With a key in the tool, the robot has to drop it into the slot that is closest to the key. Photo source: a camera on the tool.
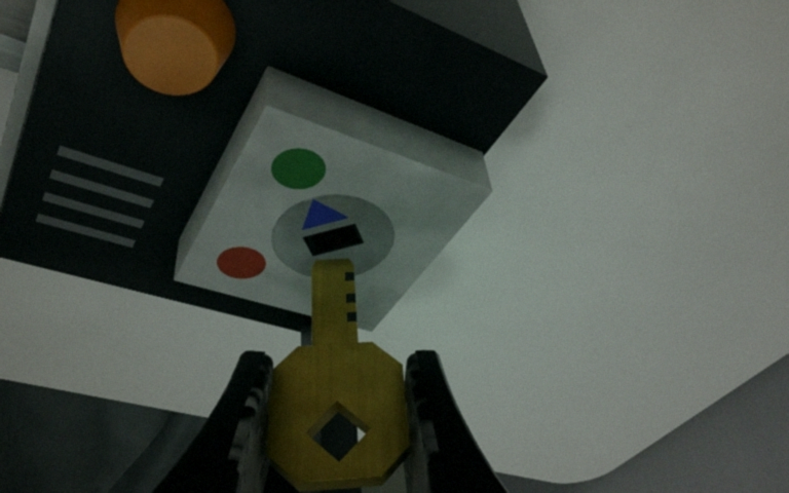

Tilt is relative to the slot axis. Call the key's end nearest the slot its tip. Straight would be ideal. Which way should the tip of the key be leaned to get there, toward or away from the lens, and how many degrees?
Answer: Away from the lens, 4.6°
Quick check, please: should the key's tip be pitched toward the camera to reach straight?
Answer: No
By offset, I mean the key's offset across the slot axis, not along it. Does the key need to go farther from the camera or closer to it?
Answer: Farther from the camera, by 0.7 mm.
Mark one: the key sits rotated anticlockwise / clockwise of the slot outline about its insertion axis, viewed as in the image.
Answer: clockwise
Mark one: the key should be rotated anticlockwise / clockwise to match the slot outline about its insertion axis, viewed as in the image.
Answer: anticlockwise
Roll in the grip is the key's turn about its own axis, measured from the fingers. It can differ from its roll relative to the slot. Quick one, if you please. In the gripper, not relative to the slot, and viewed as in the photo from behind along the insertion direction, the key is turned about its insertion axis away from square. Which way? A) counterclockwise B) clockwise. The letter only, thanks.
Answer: A
